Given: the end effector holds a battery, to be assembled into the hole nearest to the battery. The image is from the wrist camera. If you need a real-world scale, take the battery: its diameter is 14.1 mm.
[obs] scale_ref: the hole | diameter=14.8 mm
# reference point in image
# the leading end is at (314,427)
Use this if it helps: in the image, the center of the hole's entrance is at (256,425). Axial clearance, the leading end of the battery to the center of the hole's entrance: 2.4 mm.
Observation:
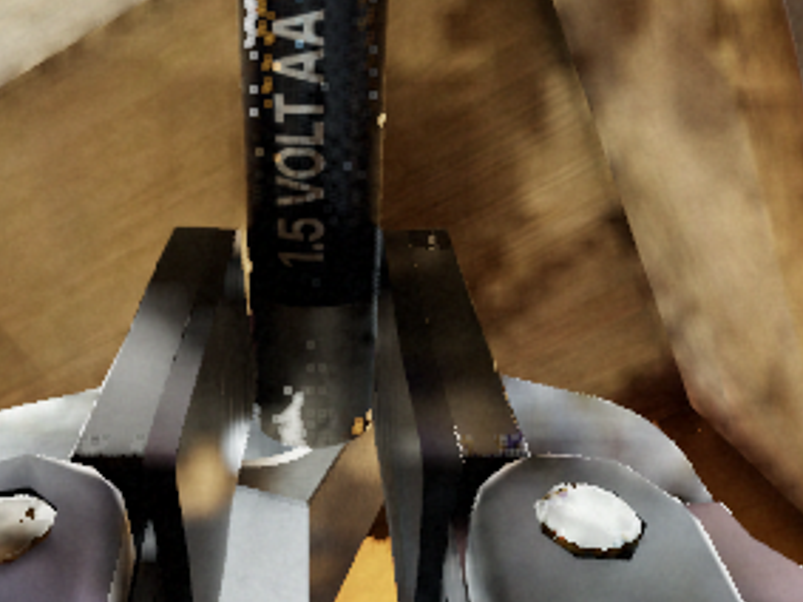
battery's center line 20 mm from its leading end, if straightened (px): (315,270)
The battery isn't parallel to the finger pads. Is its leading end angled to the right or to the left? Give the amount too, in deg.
0 degrees
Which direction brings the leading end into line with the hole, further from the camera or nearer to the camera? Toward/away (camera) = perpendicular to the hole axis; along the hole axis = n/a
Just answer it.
further
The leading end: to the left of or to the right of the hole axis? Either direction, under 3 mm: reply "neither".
right
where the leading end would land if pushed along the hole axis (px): (314,444)
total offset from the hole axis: 8.6 mm
